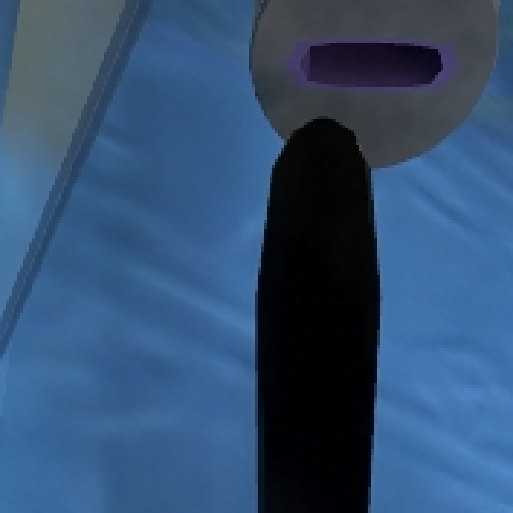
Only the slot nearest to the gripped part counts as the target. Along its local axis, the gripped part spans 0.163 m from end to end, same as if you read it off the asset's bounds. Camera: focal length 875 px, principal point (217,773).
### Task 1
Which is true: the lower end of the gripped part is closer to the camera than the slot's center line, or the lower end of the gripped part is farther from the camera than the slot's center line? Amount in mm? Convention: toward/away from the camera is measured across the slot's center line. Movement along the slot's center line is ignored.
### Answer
farther, 0.4 mm

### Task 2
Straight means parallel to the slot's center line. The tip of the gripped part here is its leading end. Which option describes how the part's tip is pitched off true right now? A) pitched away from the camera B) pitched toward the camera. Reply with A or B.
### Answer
B
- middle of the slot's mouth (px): (371,65)
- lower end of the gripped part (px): (323,126)
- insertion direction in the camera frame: [0.07, -0.98, 0.20]
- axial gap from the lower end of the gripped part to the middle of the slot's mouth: 7.7 mm
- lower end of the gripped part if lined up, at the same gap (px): (369,121)
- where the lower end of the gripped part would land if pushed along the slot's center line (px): (326,71)
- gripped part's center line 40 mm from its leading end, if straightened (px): (307,445)
